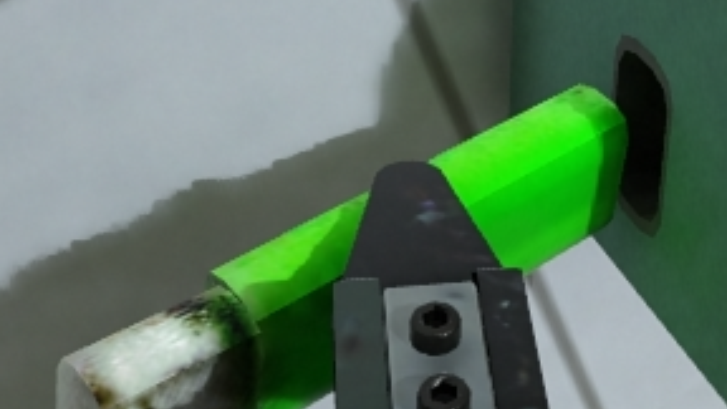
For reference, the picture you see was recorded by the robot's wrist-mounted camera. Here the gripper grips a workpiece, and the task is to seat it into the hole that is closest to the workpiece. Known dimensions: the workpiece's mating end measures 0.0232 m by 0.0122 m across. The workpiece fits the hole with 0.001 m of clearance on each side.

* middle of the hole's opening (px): (637,136)
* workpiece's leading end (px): (592,157)
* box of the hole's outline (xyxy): [611, 50, 667, 221]
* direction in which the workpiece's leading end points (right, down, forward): [0.72, -0.30, 0.62]
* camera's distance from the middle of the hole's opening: 21.1 cm
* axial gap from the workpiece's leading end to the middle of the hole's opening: 5.6 mm
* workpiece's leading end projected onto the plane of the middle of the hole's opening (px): (625,148)
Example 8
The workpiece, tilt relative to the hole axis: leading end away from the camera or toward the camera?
away
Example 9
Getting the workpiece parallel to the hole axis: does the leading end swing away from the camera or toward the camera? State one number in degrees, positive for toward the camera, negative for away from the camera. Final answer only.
+12.6
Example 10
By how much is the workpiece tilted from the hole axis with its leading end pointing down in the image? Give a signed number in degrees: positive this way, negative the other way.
-11.1
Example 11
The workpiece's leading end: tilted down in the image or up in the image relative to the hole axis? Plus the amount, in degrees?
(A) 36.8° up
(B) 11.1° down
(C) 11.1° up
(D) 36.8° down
C
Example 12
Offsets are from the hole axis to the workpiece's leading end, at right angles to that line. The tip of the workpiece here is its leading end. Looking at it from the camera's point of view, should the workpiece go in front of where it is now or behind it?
front
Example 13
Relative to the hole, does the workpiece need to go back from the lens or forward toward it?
Forward toward the lens, 5.0 mm.
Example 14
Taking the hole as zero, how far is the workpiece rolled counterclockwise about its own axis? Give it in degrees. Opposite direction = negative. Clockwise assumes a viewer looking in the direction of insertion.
-7.9
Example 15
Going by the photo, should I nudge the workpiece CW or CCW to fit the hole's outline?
Nudge it 7.9° CCW.
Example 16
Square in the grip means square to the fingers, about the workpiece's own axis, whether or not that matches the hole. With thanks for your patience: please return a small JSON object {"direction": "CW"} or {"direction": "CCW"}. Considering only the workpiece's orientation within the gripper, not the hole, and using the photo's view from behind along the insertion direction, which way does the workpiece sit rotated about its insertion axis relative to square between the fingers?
{"direction": "CW"}
